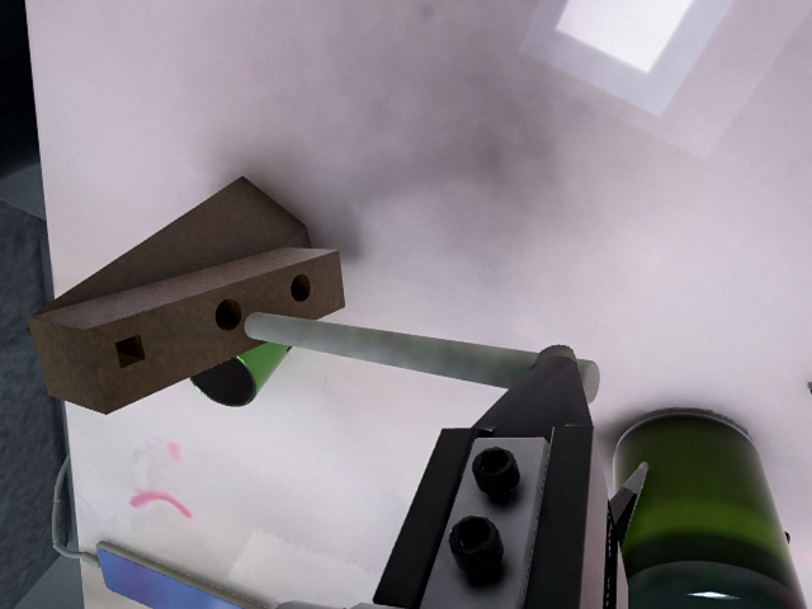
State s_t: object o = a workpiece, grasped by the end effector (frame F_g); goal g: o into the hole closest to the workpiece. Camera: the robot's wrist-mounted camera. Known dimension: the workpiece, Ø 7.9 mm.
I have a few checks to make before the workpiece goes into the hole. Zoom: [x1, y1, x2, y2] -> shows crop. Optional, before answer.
[160, 250, 340, 430]
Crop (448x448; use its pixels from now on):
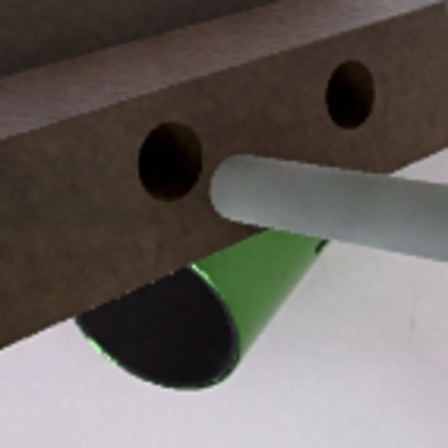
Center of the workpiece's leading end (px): (236, 187)
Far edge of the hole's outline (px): (202, 166)
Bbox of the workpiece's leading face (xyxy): [207, 154, 264, 219]
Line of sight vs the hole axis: 40°
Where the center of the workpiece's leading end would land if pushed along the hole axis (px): (194, 180)
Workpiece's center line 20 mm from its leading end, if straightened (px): (359, 206)
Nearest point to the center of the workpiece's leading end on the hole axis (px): (213, 167)
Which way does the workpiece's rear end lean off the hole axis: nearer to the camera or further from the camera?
Nearer
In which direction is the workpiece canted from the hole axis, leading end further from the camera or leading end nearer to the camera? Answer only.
Further
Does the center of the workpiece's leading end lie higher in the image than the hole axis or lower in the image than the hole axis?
Lower
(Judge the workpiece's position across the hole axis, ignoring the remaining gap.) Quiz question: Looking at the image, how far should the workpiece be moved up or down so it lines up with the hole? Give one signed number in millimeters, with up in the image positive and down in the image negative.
+2 mm
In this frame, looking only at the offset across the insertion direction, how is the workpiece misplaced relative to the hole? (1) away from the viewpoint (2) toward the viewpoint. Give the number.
1
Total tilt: 9°
